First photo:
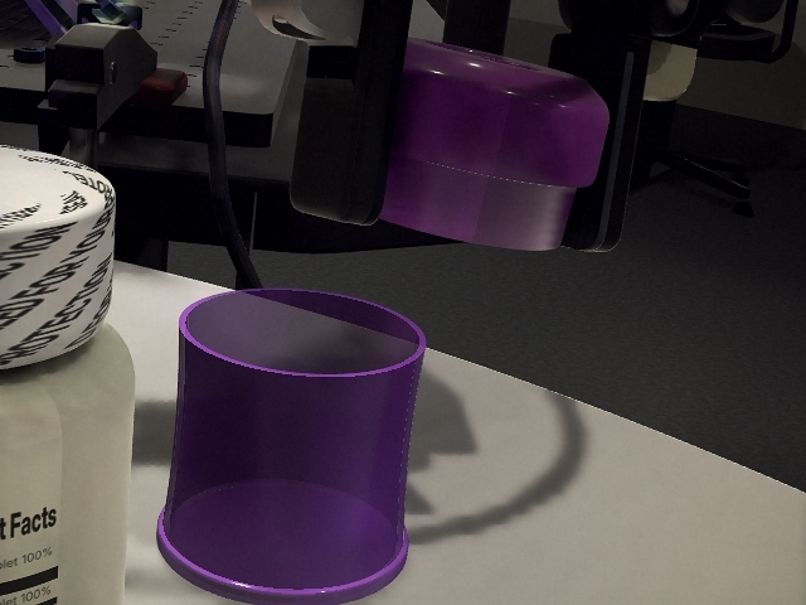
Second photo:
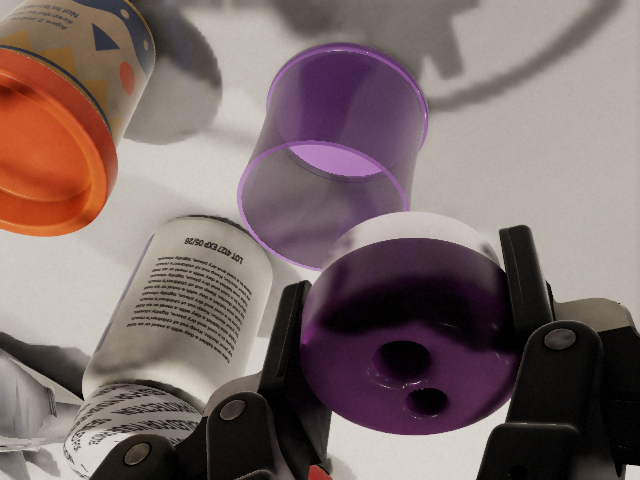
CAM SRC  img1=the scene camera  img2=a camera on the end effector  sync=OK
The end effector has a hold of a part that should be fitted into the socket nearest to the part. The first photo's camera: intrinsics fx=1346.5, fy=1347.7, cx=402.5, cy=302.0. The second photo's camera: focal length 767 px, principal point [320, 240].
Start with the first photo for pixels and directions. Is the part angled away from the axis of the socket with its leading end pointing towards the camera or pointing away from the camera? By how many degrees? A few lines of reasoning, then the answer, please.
If it were straight, the part would be seen about 75° from end-on
It's seen about 80° from end-on
Its rear end leans 80 - 75 = 5° away from the camera, so its leading end points towards the camera
=> Towards, 5 degrees
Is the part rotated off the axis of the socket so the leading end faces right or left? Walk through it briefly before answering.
Leading end at [449, 217]
20 mm back along its center line: [475, 104]
If it were straight, that would be at [463, 103]
The difference has a component of 12.0 px right
At about 5.86 px/mm, that's 12.0 / 5.86 = 2.0 mm
Its rear end leans asin(2.0 / 20) = 6° that way, so its leading end points left
=> Left
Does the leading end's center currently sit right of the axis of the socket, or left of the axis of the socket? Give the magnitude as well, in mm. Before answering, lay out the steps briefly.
Leading end at [449, 217], socket at [303, 329]
Gap along the axis ≈ 21.9 mm
Pushed straight in, it lands at [434, 334]
Its miss has a component of 130.2 px right
Scale that way ≈ 5.62 px/mm
Offset = 130.2 / 5.62 = 23.2 mm
=> Right, 23.2 mm
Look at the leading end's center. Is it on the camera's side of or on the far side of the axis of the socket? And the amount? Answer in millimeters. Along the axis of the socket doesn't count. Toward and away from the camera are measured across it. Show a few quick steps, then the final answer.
The first photo: leading end at [449, 217], socket at [303, 329]
The second photo: leading end at [409, 282], socket at [322, 211]
Let g be the gap along the axis, d the offset away from the first photo's camera, and s the offset to the right in the first photo
s ≈ 23.1 mm
In the first photo it looks 21.8 mm out along the axis: 0.94 g + 0.35 d - 0.02 s = 21.8
In the second photo it looks 10.3 mm out along the axis: 0.68 g - 0.73 d - 0.05 s = 10.3
Solving: g = 21.9 mm, d = 4.7 mm
=> Far side, 4.7 mm
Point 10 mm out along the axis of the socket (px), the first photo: [308, 275]
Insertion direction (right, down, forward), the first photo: [-0.11, 0.94, 0.32]
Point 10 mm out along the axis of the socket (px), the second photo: [315, 239]
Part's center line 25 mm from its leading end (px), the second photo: [413, 368]
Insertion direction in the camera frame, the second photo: [0.17, -0.69, 0.71]
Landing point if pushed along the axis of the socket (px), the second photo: [418, 216]
